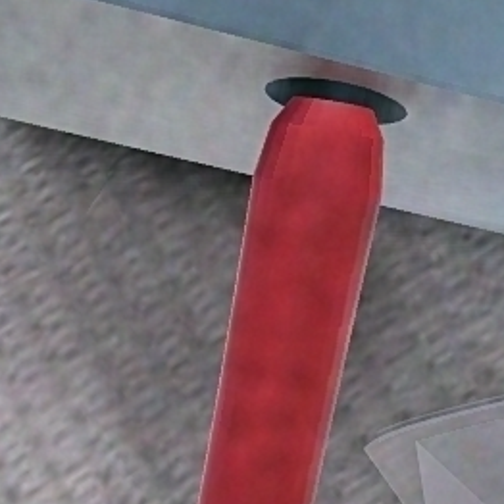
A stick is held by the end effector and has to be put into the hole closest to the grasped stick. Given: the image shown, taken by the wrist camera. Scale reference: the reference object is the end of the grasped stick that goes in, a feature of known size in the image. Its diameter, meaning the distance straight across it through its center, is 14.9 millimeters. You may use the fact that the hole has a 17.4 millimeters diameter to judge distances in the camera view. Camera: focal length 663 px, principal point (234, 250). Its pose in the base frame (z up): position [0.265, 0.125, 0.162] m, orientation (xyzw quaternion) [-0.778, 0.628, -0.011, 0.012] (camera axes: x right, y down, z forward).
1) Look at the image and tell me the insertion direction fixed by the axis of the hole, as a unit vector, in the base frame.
[1.00, 0.00, 0.00]

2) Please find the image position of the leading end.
(333, 103)

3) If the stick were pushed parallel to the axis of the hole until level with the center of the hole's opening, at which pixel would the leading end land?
(337, 87)

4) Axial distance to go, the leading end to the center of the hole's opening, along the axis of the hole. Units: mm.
1.8 mm

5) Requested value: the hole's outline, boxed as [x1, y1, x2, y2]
[264, 77, 407, 124]

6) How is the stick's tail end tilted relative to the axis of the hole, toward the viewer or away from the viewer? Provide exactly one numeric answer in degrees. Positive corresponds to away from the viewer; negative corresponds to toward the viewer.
+12

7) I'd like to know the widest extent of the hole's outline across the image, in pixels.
145

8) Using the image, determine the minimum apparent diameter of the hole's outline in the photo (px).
40

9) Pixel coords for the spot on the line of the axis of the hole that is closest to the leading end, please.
(331, 117)

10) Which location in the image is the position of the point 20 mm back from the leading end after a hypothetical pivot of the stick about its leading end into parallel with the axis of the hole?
(296, 277)

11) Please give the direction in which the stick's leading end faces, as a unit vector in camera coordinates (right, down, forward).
[0.19, -0.97, -0.17]

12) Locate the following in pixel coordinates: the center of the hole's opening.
(334, 103)

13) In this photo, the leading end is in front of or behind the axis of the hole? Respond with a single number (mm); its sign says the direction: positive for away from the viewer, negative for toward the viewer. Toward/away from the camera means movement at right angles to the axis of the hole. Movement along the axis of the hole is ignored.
-6.4

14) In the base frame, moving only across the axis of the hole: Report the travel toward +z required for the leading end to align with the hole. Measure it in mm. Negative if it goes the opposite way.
-6.4

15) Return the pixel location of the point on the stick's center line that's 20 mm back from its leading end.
(297, 274)
